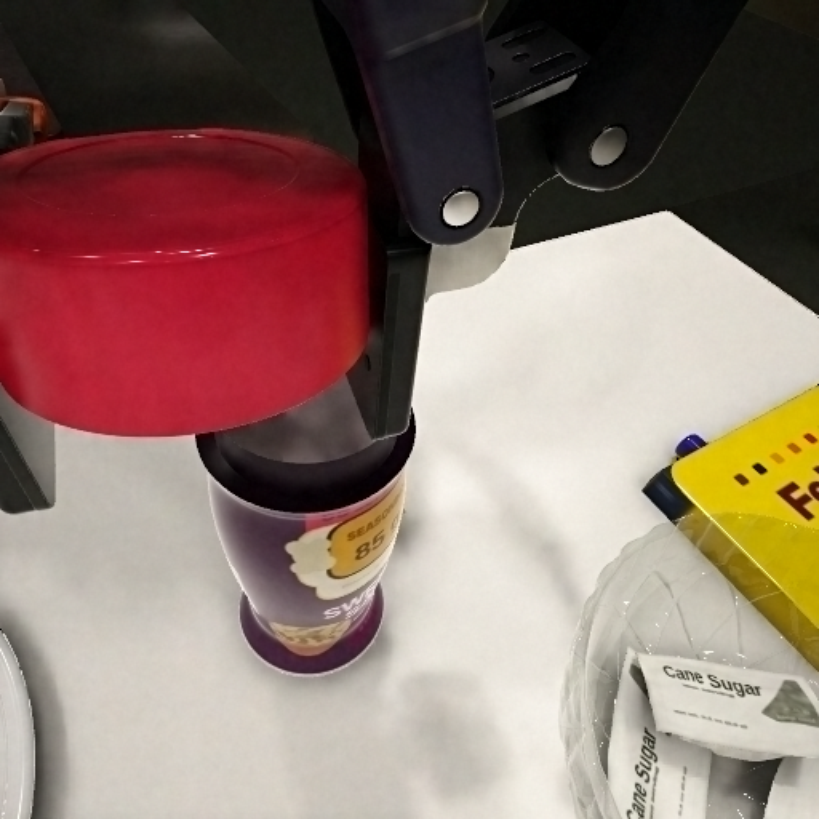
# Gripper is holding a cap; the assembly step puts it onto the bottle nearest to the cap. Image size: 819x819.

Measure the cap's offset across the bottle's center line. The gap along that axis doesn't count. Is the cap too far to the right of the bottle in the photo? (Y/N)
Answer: N

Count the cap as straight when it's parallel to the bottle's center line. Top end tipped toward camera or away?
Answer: away

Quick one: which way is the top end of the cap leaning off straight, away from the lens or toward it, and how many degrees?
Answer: Away from the lens, 11°

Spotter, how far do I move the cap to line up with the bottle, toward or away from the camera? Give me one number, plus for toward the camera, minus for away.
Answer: -24.5 mm

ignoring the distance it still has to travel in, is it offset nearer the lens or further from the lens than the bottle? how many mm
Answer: nearer the lens, 24.5 mm

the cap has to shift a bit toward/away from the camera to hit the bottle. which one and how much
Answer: away, 24.5 mm
